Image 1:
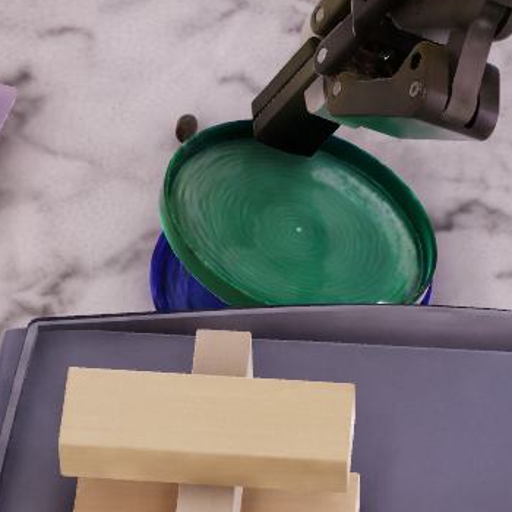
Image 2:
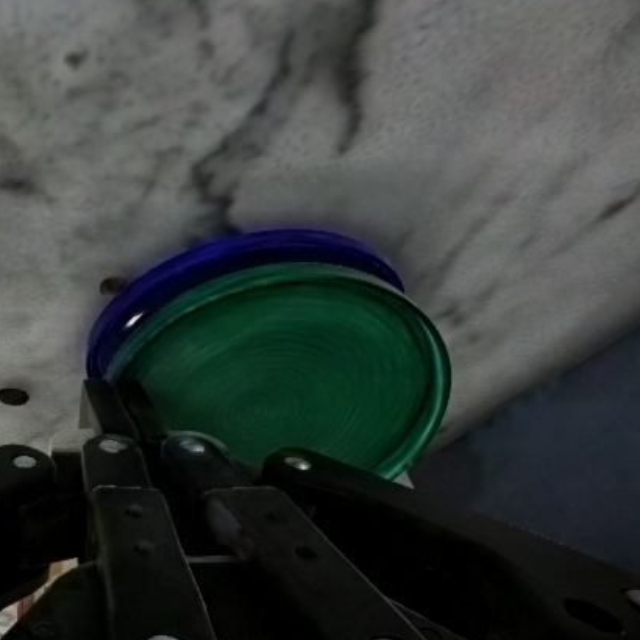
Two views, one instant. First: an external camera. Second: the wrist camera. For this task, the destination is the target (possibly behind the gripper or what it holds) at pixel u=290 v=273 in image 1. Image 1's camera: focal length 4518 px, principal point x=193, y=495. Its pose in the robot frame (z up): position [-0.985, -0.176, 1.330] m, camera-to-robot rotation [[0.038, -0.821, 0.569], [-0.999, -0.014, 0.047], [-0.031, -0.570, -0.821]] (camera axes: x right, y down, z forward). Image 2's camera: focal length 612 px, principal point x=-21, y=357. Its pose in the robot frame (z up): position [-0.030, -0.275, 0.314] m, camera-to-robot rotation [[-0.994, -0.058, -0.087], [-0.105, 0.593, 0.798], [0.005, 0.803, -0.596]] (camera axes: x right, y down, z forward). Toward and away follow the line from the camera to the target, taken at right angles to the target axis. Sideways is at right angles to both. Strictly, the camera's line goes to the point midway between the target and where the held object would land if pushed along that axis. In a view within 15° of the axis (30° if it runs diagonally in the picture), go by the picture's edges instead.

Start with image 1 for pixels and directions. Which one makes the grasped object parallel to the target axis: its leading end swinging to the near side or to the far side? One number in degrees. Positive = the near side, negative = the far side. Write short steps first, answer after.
Leading end at x=294, y=235
10 mm back along its center line: x=303, y=213
If it were straight, that would be at x=294, y=215
The difference has a component of 3.2 px to the far side
At about 2.56 px/mm, that's 3.2 / 2.56 = 1.2 mm
Its rear end leans asin(1.2 / 10) = 7° that way, so its leading end points to the near side
Answer: -7
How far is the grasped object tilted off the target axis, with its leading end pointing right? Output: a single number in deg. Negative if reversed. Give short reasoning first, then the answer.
Leading end at x=294, y=235
10 mm back along its center line: x=303, y=213
If it were straight, that would be at x=294, y=215
The difference has a component of 10.0 px right
At about 3.24 px/mm, that's 10.0 / 3.24 = 3.1 mm
Its rear end leans asin(3.1 / 10) = 18° that way, so its leading end points left
Answer: -18
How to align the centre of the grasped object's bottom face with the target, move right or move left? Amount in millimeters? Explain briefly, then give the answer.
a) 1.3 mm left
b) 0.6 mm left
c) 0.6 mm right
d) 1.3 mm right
Leading end at x=294, y=235, target at x=290, y=273
Gap along the axis ≈ 19.1 mm
Pushed straight on, it lands at x=295, y=273
Its miss has a component of 4.3 px right
Scale that way ≈ 3.19 px/mm
Offset = 4.3 / 3.19 = 1.3 mm
Answer: a
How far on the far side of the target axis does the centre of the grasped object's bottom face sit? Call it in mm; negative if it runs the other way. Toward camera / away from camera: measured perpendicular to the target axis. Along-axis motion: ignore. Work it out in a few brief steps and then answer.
Image 1: leading end at x=294, y=235, target at x=290, y=273
Image 2: leading end at x=255, y=406, target at x=236, y=354
Let g be the gap along the axis, d the offset away from image 1's camera, and s the offset to the right in image 1
s ≈ 1.3 mm
In image 1 it looks 11.7 mm out along the axis: 0.61 g + 0.79 d = 11.7
In image 2 it looks 15.3 mm out along the axis: 0.83 g - 0.29 d - 0.47 s = 15.3
Solving: g = 19.2 mm, d = 0.0 mm
Answer: 0.0
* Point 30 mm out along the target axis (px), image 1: x=289, y=213
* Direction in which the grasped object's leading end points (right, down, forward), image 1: [-0.28, 0.65, 0.71]
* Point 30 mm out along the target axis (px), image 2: x=265, y=444
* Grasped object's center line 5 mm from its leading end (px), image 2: x=260, y=418
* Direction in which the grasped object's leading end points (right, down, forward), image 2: [0.10, -0.57, 0.82]
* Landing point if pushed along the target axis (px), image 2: x=238, y=351
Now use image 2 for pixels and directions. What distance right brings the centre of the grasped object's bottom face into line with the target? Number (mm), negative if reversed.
-0.6
